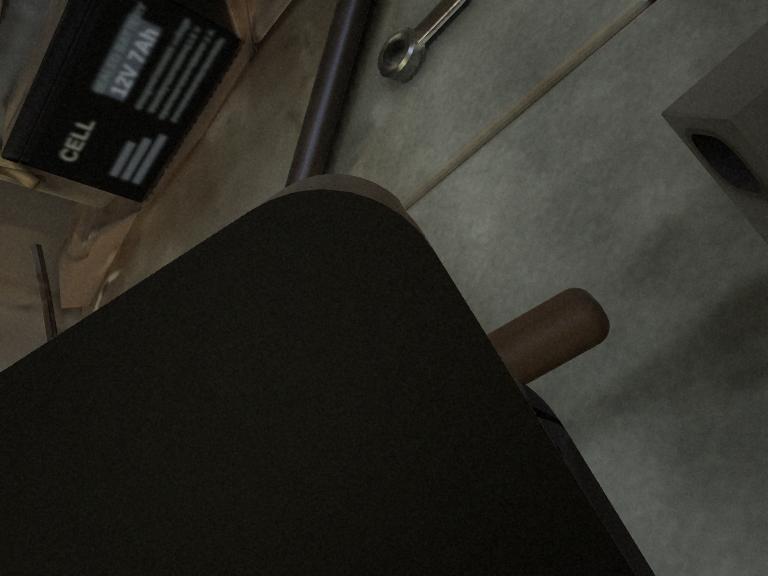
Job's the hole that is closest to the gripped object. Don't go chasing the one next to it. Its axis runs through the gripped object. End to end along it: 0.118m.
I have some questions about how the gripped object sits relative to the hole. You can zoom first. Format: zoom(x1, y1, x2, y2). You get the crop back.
zoom(418, 90, 768, 440)
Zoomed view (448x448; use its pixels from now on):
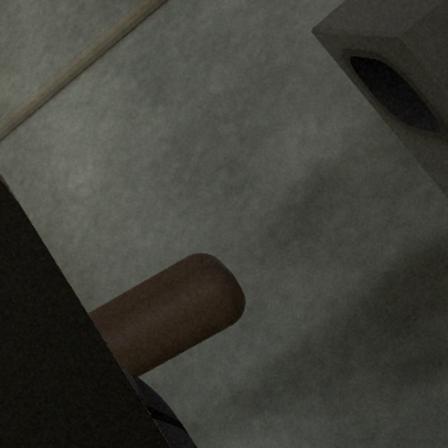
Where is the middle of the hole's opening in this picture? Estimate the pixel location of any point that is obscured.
[393, 93]
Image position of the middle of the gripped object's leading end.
[232, 276]
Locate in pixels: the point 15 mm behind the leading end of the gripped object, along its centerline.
[143, 326]
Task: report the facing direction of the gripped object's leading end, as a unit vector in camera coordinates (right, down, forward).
[0.84, -0.51, -0.17]
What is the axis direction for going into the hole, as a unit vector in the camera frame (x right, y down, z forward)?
[0.73, -0.65, -0.22]
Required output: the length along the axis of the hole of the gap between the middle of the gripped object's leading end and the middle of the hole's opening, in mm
29.4 mm
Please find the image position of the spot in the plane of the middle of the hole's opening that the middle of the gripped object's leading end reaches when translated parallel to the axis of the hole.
[399, 143]
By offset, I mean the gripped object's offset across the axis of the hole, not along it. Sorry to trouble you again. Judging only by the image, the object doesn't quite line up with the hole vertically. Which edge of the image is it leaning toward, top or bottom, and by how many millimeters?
Bottom, 5.5 mm
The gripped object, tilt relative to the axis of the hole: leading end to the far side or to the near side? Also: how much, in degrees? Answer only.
far side, 5°
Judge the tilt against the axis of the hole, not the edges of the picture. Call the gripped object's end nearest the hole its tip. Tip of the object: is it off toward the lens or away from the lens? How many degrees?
Away from the lens, 5°
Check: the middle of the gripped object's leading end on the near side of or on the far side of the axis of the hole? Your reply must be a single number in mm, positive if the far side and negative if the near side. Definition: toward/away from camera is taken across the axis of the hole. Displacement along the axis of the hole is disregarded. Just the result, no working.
17.0
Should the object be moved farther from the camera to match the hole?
No
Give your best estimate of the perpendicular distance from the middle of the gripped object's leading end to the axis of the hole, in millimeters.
17.8 mm
